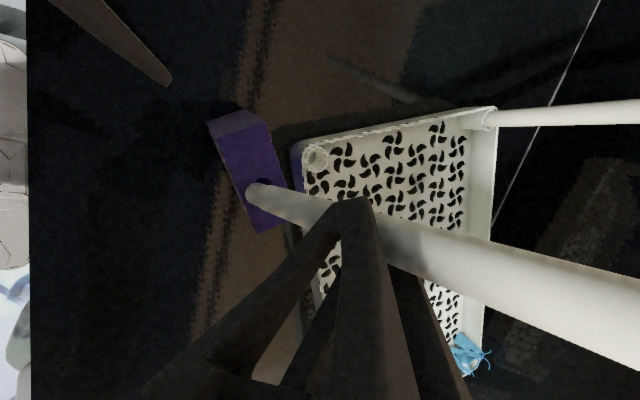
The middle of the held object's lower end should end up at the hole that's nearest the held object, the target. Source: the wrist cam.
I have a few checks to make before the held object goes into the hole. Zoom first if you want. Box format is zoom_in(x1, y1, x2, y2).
zoom_in(190, 170, 300, 280)
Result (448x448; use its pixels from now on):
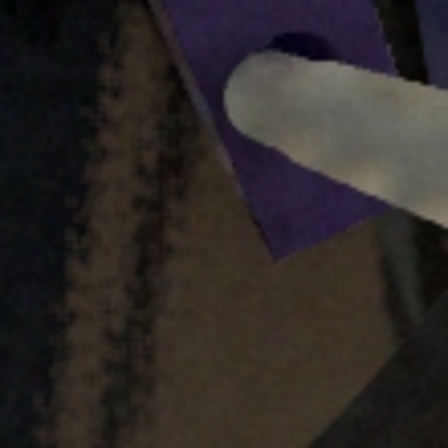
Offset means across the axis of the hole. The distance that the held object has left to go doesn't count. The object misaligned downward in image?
No
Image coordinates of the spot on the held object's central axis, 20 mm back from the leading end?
(331, 117)
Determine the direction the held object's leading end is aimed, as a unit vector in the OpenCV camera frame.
[-0.60, -0.16, 0.78]
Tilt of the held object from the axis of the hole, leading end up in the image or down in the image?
Down
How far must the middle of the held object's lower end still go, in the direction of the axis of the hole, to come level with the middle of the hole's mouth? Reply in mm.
12.2 mm
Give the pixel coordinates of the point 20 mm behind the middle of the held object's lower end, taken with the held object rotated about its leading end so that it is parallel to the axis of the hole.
(302, 151)
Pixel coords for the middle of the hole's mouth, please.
(295, 79)
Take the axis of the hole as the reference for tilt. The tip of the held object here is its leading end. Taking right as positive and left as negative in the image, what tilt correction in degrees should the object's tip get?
12°
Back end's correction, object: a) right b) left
b
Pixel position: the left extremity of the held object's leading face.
(222, 104)
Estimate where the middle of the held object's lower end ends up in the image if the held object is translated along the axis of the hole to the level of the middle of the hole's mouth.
(245, 65)
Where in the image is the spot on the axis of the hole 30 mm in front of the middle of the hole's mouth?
(354, 158)
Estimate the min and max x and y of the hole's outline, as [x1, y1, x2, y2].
[245, 31, 343, 125]
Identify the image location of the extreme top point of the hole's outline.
(291, 31)
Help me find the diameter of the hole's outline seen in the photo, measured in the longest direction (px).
102
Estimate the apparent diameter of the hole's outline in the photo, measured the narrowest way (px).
91
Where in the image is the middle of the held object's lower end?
(264, 95)
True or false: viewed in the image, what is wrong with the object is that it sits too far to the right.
False
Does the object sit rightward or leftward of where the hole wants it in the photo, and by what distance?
Leftward, 7.4 mm
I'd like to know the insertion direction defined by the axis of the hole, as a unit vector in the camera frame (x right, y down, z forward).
[-0.42, -0.38, 0.82]
